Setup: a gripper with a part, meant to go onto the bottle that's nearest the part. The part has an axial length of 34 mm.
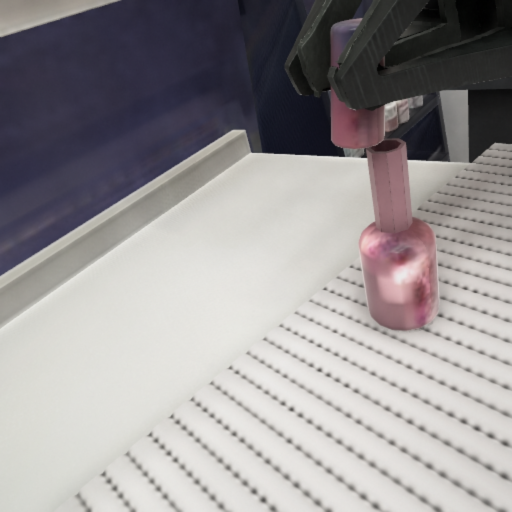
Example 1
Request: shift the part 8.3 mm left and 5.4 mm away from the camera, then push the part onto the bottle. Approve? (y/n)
No. That move goes the wrong way. Tilt the part's rear end 7° left, pivoting on its leading end. Move the part 8.3 mm right and 5.4 mm away from the camera. Then push it straight on.

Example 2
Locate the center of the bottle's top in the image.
(385, 145)

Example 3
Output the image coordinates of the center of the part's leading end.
(357, 140)

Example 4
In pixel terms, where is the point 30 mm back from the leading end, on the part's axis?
(357, 36)

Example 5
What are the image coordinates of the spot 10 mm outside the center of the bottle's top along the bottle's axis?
(382, 115)

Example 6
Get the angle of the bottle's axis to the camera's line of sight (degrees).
68°

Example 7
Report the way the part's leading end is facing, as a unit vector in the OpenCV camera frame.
[0.12, 0.83, 0.54]

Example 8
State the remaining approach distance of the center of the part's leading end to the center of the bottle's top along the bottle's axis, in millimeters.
5.5 mm

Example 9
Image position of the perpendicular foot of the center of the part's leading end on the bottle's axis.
(384, 129)

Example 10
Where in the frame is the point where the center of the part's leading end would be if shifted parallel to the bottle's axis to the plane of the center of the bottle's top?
(360, 156)
